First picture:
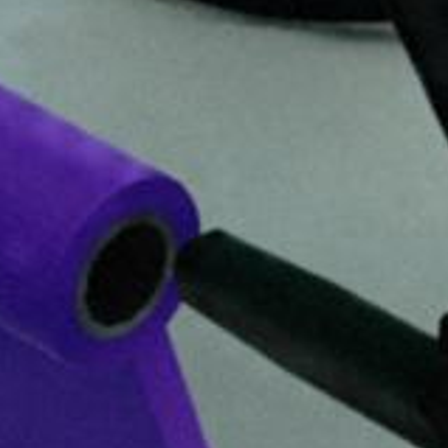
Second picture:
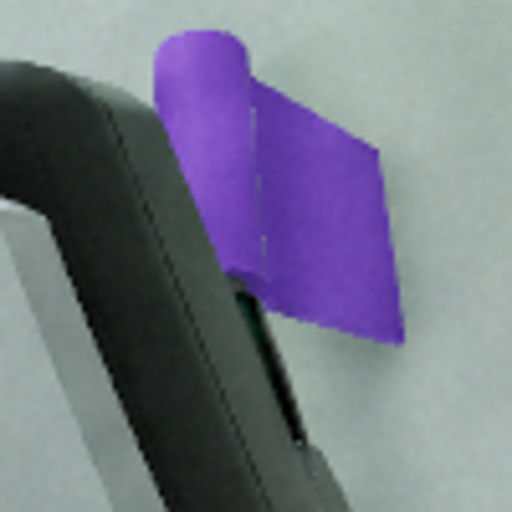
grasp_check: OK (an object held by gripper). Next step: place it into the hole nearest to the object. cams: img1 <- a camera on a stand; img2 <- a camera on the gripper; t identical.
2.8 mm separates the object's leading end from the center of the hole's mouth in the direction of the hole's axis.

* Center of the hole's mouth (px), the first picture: (126, 274)
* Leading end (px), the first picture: (184, 255)
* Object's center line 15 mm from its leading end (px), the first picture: (308, 324)
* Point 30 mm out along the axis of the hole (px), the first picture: (347, 400)
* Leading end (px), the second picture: (236, 294)
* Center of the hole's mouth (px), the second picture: (212, 287)
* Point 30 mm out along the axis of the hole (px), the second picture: (220, 439)
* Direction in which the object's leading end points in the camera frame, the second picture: [-0.28, -0.88, 0.39]
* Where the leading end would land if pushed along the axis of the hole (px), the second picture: (235, 280)
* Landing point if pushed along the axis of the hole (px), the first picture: (164, 244)
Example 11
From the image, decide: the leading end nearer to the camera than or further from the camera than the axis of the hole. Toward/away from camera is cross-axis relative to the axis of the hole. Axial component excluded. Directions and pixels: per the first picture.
Further
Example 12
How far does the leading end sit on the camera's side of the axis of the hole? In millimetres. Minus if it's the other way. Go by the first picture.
-3
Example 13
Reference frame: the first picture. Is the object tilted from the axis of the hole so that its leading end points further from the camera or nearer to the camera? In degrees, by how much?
14° nearer
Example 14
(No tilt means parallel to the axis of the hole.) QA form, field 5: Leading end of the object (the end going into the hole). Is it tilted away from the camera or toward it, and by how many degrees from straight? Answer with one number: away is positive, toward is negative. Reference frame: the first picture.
-14°
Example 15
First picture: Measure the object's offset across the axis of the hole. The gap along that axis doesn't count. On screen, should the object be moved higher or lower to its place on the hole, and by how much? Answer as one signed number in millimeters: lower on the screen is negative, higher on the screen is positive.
-4 mm
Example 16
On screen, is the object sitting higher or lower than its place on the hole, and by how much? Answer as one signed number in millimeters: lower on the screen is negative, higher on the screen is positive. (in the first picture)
+4 mm
